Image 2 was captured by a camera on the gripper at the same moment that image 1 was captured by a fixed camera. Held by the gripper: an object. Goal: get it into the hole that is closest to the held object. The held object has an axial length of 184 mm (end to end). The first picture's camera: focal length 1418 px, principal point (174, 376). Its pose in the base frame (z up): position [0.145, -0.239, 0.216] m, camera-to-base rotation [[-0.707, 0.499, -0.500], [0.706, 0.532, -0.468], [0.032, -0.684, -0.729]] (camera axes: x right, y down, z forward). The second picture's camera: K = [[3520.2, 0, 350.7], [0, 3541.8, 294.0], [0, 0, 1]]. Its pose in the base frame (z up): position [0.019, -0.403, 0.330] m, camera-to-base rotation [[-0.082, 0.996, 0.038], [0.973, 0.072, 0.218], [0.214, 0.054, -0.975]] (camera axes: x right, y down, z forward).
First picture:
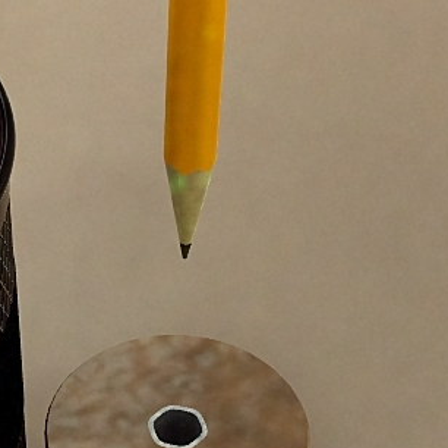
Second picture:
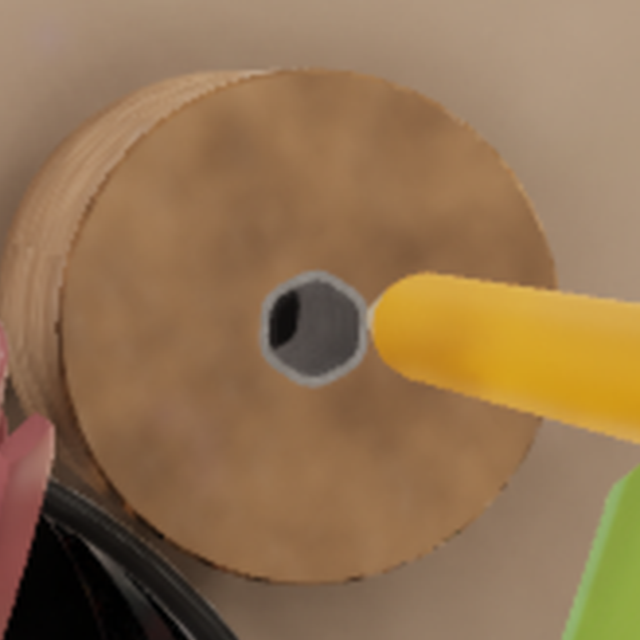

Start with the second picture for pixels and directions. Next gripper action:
Shift the object 2.8 mm right and 3.2 mm down in the image. Then slide it straight in.
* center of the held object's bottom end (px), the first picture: (184, 258)
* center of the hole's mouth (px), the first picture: (177, 427)
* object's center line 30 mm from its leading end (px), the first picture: (193, 85)
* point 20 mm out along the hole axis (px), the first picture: (182, 340)
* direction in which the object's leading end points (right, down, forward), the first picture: [-0.03, 0.70, 0.71]
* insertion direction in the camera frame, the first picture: [-0.03, 0.68, 0.73]
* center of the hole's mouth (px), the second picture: (314, 328)
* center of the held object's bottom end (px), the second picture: (368, 315)
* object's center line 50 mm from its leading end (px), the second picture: (540, 351)
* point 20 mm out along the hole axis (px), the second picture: (366, 345)
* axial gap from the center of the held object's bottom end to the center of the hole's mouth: 33.1 mm
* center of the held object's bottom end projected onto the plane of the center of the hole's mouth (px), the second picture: (281, 291)
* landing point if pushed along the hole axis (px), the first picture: (177, 408)
